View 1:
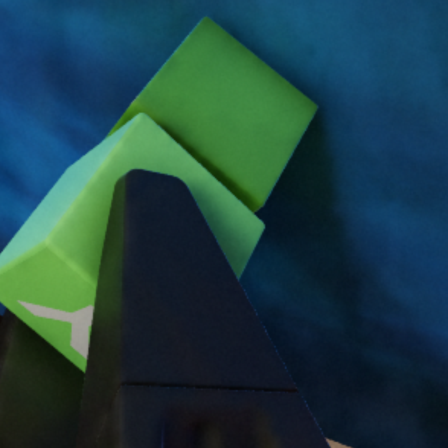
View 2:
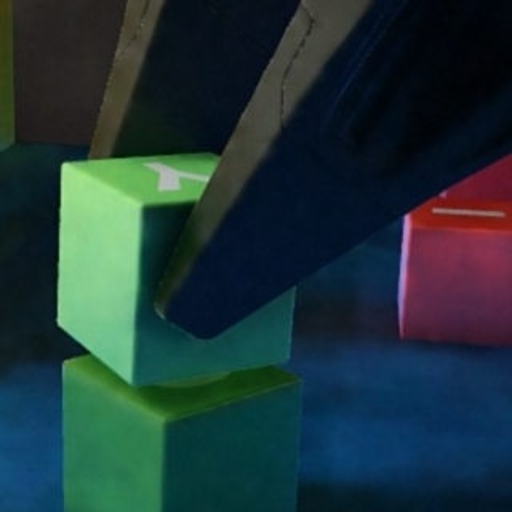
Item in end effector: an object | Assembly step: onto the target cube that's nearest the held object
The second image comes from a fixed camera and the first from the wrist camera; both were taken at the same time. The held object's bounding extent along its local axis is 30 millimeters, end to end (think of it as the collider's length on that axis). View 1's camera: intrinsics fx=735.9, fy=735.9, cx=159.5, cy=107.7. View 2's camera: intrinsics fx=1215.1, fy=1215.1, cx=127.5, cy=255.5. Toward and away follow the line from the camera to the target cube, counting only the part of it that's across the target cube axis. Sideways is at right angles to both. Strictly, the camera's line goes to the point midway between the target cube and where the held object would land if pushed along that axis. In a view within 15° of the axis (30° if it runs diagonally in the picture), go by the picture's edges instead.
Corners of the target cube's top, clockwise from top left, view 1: (132,100), (265,207), (190,263), (77,173)
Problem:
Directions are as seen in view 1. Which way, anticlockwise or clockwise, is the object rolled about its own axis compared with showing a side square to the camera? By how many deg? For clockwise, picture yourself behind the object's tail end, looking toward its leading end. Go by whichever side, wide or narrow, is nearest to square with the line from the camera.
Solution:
Clockwise, 16°
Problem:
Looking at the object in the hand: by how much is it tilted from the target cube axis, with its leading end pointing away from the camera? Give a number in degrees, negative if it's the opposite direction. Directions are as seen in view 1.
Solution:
-1
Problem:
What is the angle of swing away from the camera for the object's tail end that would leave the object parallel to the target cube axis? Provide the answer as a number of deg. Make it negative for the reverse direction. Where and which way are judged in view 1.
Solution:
-1
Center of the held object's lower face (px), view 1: (161,193)
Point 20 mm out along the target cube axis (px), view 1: (109,265)
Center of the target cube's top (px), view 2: (181,368)
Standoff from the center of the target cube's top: 3.4 mm
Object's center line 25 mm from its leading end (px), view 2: (177,203)
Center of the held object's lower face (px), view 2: (169,344)
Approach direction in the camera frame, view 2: [-0.01, 0.95, 0.30]
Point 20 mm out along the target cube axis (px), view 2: (184,256)
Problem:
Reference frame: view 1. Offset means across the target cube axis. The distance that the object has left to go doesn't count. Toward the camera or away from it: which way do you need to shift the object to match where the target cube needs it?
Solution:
Away
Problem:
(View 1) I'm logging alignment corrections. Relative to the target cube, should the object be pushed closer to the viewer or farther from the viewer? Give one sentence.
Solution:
It should be pushed farther from the viewer.
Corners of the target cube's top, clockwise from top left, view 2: (60,359), (195,324), (306,377), (164,420)
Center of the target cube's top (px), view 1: (163,188)
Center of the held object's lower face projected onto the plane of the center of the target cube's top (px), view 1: (170,181)
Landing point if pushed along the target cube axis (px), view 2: (169,362)
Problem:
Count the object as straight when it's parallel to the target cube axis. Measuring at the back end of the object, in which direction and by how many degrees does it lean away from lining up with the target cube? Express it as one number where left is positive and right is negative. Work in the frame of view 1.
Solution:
-2°
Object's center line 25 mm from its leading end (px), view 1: (92,300)
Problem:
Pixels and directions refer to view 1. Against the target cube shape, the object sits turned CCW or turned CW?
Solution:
CW
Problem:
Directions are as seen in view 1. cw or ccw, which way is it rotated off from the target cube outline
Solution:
cw
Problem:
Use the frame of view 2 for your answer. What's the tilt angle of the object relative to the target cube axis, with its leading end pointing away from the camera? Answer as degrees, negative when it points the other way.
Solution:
0
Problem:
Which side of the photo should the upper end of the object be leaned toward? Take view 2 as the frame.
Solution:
The left.
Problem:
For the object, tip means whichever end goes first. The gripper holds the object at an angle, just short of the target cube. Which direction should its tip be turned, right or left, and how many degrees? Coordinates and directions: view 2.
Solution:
Right, 2 degrees
